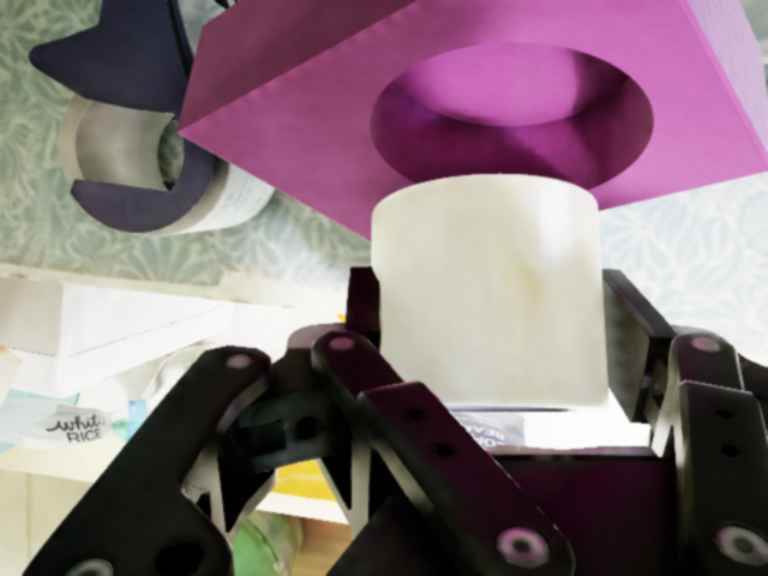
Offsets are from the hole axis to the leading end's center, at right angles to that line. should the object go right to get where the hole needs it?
yes
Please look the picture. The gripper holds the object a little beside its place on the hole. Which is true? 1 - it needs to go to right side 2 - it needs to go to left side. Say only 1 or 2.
1
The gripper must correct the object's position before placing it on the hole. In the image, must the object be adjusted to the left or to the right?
To the right
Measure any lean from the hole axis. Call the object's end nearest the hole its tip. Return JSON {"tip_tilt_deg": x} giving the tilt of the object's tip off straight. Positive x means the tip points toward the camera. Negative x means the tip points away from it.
{"tip_tilt_deg": 9}
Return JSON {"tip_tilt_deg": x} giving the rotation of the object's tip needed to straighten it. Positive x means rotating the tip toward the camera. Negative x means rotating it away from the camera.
{"tip_tilt_deg": -9}
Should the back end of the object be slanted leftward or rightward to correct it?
It should be slanted leftward.
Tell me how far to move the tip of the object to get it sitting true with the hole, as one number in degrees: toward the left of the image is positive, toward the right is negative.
-4°
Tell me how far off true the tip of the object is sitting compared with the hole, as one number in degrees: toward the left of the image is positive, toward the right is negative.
4°
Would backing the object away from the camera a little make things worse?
Yes
